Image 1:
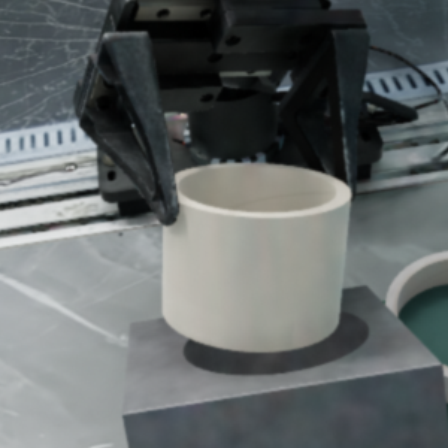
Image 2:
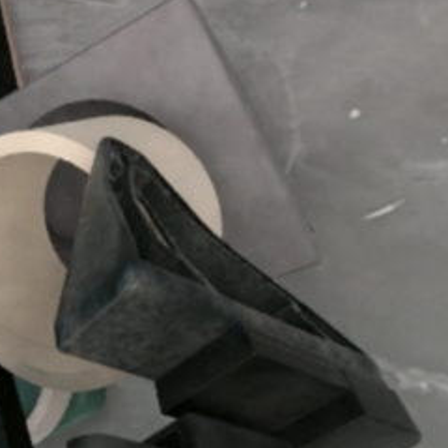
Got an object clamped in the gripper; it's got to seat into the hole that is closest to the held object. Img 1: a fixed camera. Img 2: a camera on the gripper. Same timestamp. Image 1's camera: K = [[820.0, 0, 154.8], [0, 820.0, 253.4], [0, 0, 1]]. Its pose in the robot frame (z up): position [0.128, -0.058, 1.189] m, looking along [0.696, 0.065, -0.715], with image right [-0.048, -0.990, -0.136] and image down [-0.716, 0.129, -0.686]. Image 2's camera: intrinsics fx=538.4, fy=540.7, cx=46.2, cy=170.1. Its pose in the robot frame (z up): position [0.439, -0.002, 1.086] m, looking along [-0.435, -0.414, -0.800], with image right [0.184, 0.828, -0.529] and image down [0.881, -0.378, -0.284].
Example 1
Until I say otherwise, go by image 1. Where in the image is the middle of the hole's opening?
(274,338)
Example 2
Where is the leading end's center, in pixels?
(249,310)
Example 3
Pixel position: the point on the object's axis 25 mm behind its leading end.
(252,259)
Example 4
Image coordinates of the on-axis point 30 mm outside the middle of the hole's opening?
(265,274)
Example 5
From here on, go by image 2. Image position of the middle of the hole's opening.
(96,199)
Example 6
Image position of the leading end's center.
(117,218)
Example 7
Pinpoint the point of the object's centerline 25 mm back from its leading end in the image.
(88,235)
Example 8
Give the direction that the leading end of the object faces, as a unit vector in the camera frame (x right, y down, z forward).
[0.52, -0.16, 0.84]
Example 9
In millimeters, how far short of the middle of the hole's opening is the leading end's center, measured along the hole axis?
12.1 mm
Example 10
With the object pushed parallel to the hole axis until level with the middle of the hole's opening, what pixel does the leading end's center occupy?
(123,209)
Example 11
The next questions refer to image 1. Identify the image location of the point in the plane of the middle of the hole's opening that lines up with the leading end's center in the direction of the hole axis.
(253,335)
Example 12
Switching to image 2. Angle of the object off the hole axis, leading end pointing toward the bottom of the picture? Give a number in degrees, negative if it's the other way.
2
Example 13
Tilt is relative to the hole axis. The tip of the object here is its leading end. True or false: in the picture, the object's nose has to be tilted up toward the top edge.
True
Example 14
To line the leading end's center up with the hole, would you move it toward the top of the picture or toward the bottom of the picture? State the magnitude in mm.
3.0 mm up
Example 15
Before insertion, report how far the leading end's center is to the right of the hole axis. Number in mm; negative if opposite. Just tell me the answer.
11.5
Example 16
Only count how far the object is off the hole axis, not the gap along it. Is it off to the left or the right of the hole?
right
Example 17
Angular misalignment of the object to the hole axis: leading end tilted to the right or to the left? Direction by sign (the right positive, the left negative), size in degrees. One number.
13
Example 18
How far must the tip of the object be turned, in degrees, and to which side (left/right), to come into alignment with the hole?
13 degrees, left
